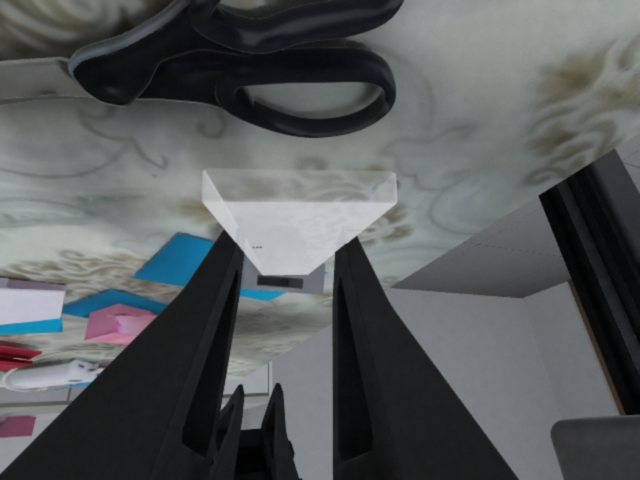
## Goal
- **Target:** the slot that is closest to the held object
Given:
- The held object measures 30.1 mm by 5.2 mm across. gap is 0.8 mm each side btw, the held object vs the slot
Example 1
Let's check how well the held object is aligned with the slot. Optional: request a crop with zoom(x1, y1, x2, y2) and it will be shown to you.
zoom(190, 150, 420, 380)
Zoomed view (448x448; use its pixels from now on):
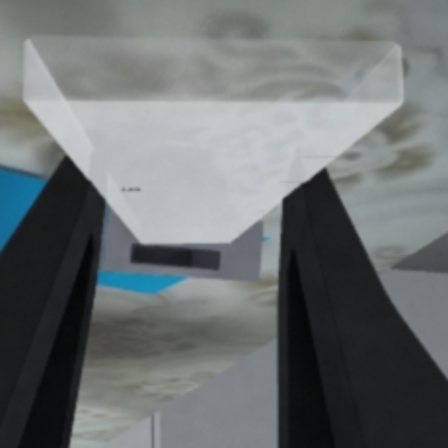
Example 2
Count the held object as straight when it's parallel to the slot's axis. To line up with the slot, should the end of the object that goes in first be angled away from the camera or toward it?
toward
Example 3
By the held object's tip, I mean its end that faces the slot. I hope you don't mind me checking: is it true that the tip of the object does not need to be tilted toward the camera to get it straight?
No
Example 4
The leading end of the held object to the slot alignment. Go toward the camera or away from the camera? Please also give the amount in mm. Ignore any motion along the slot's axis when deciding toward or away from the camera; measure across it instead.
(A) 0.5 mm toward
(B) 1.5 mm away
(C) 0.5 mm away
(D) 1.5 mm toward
D
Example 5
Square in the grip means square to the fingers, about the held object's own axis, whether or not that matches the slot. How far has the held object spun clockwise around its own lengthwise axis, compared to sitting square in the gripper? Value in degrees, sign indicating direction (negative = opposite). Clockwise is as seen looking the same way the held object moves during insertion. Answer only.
-5.1
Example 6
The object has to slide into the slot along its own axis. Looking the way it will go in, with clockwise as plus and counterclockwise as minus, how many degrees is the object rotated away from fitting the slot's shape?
-5.1°
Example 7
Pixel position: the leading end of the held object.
[186, 236]
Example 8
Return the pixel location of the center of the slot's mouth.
[176, 257]
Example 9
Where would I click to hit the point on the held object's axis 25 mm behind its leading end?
[187, 230]
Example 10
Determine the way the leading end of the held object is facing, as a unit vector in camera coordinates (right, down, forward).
[-0.10, 0.15, 0.98]
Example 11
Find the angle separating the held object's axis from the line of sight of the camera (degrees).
4.0°
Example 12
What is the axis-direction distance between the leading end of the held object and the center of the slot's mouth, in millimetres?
5.2 mm
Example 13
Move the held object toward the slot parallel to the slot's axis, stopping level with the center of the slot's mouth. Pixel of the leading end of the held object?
[181, 236]
